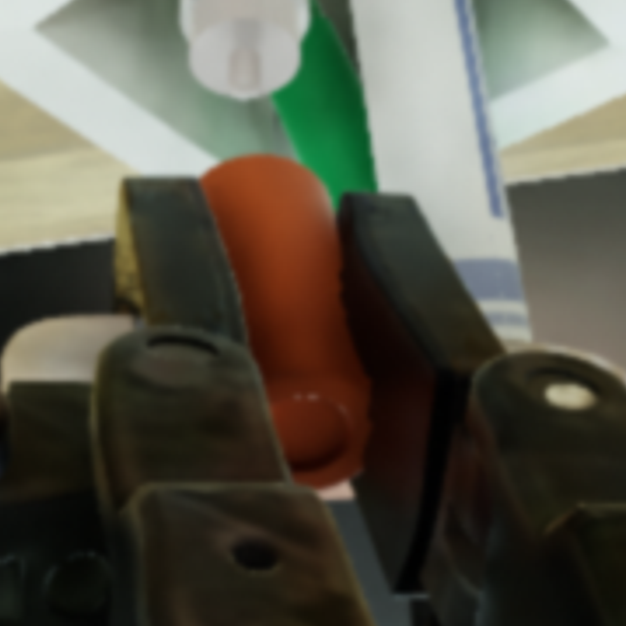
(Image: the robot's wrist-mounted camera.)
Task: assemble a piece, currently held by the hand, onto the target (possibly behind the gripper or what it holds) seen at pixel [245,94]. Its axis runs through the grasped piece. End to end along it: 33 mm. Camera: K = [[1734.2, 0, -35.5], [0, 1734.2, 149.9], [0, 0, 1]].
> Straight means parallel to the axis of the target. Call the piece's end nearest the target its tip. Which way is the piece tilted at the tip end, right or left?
Left
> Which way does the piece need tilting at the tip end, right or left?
Right
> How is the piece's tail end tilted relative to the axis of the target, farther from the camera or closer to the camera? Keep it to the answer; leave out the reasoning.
closer
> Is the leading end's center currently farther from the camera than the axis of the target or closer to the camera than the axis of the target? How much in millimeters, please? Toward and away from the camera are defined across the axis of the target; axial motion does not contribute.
0 mm
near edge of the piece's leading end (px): [247, 153]
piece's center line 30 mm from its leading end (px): [296, 413]
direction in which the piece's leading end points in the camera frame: [0.02, -0.54, 0.84]
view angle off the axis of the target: 52.3 degrees
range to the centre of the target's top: 18.9 cm
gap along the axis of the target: 16 mm
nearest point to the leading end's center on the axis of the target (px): [251, 216]
